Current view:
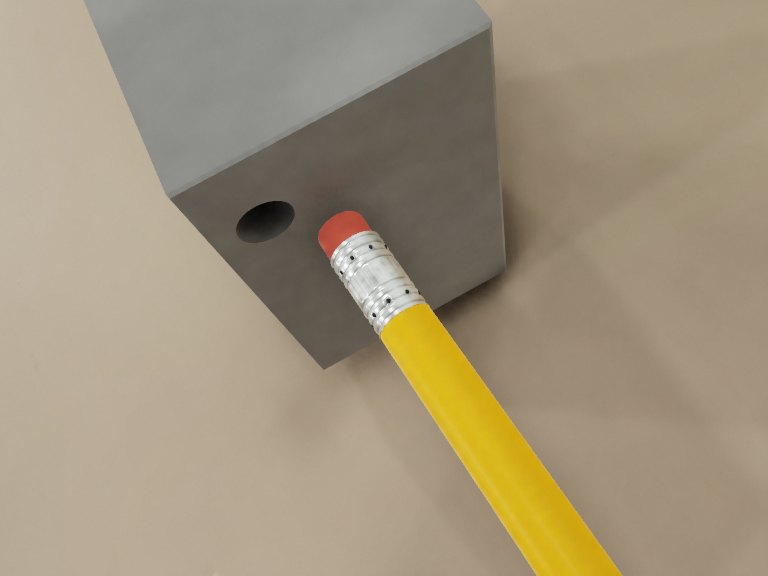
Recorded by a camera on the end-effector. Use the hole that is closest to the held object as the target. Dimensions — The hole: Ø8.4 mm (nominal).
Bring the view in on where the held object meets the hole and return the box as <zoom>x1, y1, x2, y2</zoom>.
<zoom>140, 40, 520, 420</zoom>
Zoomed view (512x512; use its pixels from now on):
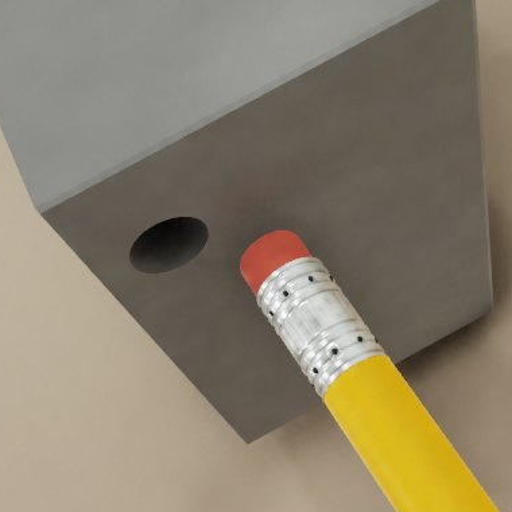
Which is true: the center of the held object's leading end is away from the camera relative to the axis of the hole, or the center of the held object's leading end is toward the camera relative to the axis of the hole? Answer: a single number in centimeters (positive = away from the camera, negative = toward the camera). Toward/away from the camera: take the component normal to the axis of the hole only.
-0.1
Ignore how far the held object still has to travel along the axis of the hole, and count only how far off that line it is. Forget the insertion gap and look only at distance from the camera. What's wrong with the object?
Too close to the camera.
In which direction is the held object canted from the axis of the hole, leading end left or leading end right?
left
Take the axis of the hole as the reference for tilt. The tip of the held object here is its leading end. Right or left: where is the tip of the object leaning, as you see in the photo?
left
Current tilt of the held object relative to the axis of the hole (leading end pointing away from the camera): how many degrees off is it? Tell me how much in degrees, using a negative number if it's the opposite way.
0
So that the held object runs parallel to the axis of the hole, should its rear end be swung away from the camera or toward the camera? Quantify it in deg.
0°
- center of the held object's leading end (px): x=266, y=251
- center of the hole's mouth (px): x=169, y=245
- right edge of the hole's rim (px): x=206, y=226
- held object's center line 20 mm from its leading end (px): x=375, y=409
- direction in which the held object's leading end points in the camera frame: [-0.51, -0.74, 0.43]
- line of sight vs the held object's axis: 58°
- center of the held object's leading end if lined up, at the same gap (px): x=193, y=293
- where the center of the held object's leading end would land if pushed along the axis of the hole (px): x=241, y=204
